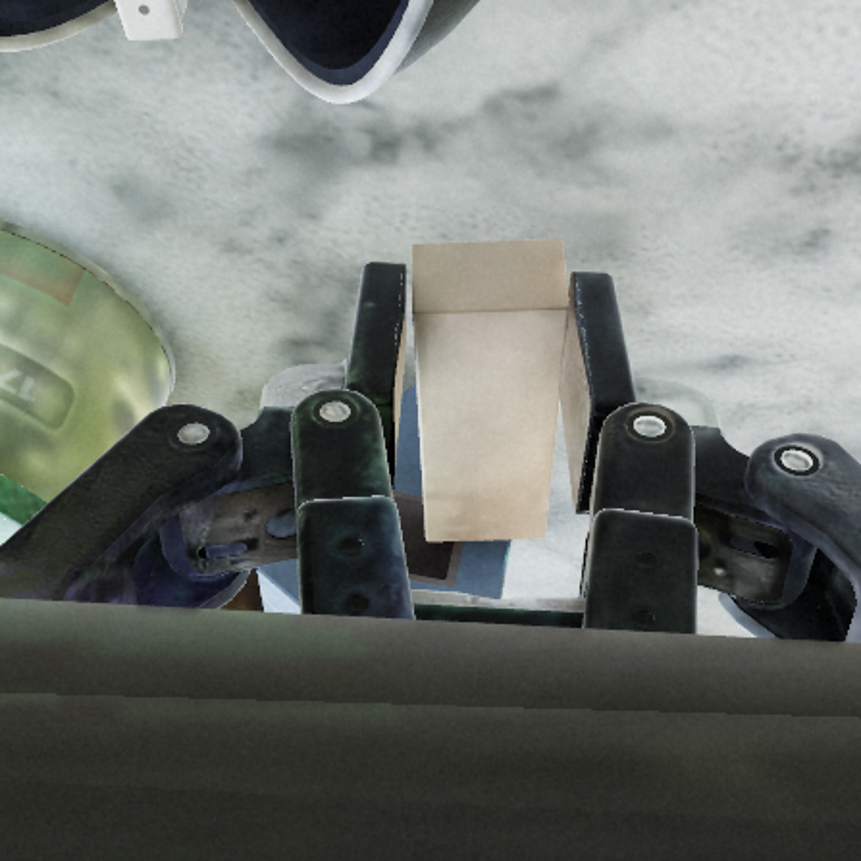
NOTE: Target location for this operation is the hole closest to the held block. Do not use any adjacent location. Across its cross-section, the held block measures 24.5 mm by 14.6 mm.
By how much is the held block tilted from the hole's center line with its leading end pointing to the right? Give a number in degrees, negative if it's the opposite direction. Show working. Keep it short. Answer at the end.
Leading end at (483, 510)
50 mm back along its center line: (486, 368)
If it were straight, that would be at (502, 365)
The difference has a component of 15.1 px to the left
At about 5.71 px/mm, that's 15.1 / 5.71 = 2.6 mm
Its tail end leans asin(2.6 / 50) = 3° that way, so its leading end points to the right
Answer: 3
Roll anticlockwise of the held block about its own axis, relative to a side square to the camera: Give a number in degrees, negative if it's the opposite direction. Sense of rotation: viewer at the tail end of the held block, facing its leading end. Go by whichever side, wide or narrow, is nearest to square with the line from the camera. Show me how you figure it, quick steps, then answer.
Across its leading end, its midline runs from (424, 512) to (542, 508)
Square to the camera, that would run from (425, 508) to (542, 512)
So it's rolled about 4° anticlockwise
Answer: 4
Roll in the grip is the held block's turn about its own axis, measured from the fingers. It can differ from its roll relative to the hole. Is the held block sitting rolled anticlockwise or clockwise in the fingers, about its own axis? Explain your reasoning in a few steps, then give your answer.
Across its leading end, its midline runs from (424, 512) to (542, 508)
Square in the fingers, that would run from (425, 509) to (542, 511)
So it's rolled about 3° anticlockwise
Answer: Anticlockwise
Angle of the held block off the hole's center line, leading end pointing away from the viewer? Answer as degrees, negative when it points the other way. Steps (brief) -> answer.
Leading end at (483, 510)
50 mm back along its center line: (486, 368)
If it were straight, that would be at (502, 365)
The difference has a component of 3.8 px toward the viewer
At about 4.55 px/mm, that's 3.8 / 4.55 = 0.8 mm
Its tail end leans asin(0.8 / 50) = 1° that way, so its leading end points away from the viewer
Answer: 1
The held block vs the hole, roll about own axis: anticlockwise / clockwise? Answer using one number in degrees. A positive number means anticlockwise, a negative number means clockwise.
13
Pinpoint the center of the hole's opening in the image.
(390, 532)
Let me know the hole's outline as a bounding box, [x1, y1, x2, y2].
[317, 485, 461, 580]
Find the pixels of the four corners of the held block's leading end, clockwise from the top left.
(424, 482), (540, 478), (545, 539), (425, 543)
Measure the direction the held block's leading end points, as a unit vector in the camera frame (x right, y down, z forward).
[0.04, 0.56, 0.83]
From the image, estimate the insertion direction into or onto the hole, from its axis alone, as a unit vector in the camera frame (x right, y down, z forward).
[-0.01, 0.57, 0.82]
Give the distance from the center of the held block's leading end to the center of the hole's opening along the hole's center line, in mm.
10.6 mm
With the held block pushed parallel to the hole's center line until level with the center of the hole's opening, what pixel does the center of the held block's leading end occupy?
(480, 535)
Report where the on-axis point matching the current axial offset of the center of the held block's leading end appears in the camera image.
(390, 506)
